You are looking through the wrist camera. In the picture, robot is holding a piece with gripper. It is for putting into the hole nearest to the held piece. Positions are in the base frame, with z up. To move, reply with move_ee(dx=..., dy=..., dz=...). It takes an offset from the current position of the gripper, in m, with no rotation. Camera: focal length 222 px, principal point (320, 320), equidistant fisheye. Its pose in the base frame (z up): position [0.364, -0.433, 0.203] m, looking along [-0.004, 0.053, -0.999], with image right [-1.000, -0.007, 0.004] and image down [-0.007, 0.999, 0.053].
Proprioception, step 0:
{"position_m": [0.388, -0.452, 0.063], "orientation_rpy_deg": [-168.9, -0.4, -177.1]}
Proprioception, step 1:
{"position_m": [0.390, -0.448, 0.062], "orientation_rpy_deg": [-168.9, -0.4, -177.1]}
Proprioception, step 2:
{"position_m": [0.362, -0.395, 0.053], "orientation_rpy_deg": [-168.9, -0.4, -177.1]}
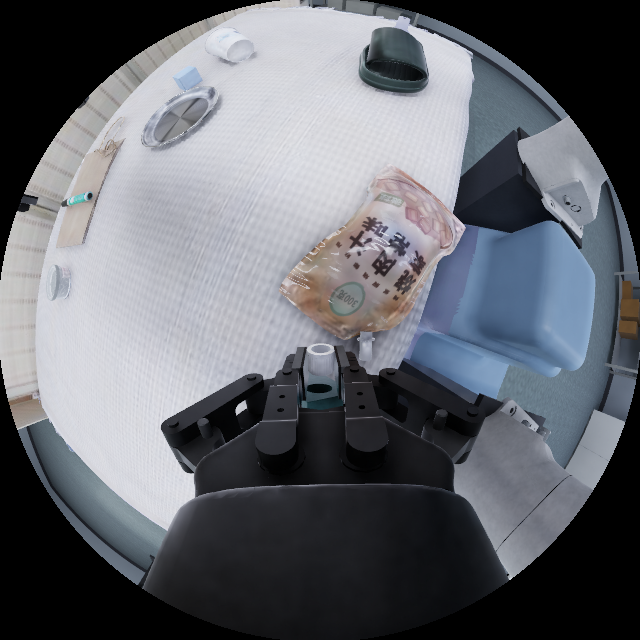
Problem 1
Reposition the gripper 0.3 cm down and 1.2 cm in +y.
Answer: move_ee(dx=0.000, dy=0.012, dz=-0.003)
